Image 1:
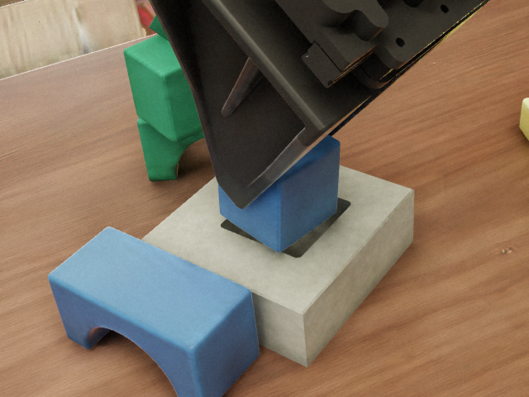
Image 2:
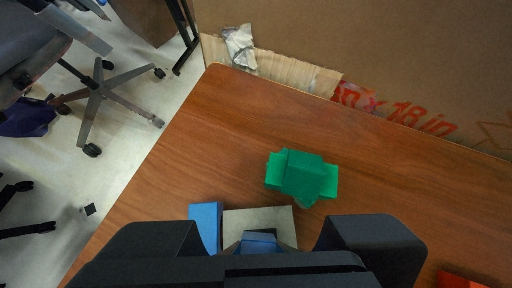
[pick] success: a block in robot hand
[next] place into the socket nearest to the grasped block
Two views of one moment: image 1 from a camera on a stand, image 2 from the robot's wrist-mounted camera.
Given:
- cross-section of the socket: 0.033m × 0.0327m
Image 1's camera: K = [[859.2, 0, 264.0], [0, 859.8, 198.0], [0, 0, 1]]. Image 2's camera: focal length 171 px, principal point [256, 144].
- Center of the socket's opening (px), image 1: [286, 214]
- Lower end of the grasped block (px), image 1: [278, 213]
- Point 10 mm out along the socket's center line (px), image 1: [283, 191]
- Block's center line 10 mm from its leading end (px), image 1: [278, 190]
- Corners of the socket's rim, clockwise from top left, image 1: [218, 226], [274, 174], [353, 202], [298, 259]
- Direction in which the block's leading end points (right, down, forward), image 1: [0.01, 0.77, 0.64]
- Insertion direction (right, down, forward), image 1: [0.09, 0.79, 0.61]
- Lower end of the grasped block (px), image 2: [257, 249]
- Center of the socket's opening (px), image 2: [261, 248]
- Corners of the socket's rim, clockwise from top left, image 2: [242, 230], [277, 227], [281, 268], [244, 271]
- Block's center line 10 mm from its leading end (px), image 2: [257, 253]
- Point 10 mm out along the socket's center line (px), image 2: [261, 251]
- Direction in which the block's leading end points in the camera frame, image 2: [-0.01, 0.27, 0.96]
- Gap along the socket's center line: 3 mm
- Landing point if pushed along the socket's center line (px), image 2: [257, 248]
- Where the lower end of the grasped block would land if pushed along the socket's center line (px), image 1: [278, 220]
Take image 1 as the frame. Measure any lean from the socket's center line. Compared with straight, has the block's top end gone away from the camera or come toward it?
Toward
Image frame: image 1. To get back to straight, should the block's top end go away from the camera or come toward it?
Away
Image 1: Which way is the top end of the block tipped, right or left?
It's tipped right.
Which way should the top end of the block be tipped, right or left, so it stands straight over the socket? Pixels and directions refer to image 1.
It should be tipped left.
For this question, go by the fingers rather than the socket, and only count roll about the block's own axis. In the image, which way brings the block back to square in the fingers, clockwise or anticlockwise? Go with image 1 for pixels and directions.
anticlockwise
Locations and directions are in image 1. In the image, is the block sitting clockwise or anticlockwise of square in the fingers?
clockwise
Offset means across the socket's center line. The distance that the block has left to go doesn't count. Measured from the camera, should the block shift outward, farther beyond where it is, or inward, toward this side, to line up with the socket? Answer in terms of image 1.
Outward
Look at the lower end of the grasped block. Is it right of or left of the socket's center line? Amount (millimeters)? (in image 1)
Left, 3 mm
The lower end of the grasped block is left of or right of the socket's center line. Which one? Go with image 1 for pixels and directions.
Left
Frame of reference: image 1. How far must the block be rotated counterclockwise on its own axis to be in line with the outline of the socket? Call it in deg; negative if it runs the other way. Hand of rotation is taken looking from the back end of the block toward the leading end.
9
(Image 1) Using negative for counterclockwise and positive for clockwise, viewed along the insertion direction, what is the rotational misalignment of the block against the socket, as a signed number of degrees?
+9°
